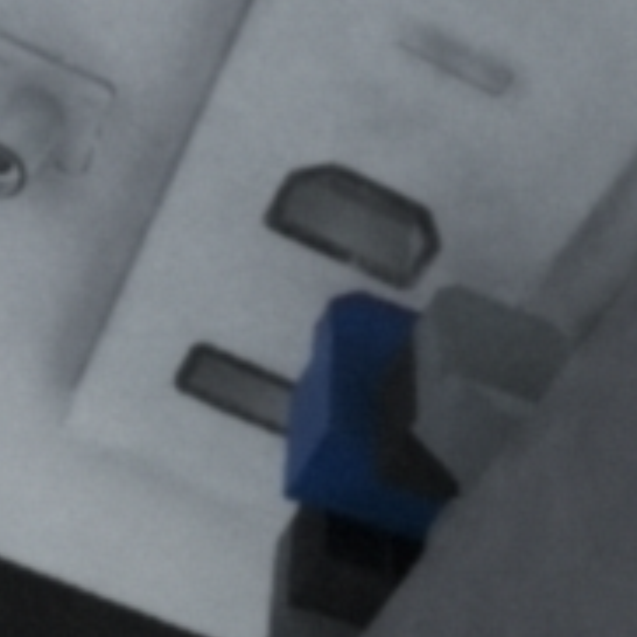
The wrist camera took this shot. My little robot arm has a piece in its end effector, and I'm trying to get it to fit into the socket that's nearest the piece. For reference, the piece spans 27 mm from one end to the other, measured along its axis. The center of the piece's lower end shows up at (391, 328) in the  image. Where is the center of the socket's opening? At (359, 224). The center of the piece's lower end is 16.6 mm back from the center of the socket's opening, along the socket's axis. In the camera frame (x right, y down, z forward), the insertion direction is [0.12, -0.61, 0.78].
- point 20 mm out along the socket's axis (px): (337, 315)
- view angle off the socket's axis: 35°
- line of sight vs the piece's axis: 41°
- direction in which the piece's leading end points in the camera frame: [-0.01, -0.65, 0.76]
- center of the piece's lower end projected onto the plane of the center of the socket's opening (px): (405, 252)
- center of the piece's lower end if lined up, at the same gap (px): (341, 298)
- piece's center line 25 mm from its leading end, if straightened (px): (365, 473)

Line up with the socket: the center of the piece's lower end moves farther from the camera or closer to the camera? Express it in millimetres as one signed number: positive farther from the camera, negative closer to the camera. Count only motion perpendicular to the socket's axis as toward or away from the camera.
-3

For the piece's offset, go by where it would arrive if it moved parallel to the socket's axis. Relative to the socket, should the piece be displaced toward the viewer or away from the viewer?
Toward the viewer

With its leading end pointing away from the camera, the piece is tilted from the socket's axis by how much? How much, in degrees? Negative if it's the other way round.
-1

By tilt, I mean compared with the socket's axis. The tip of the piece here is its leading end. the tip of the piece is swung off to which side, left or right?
left

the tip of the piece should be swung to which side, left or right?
right

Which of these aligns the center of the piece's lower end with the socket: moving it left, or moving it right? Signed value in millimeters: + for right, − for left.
-7

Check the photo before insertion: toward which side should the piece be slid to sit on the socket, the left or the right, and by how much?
The left, 7 mm
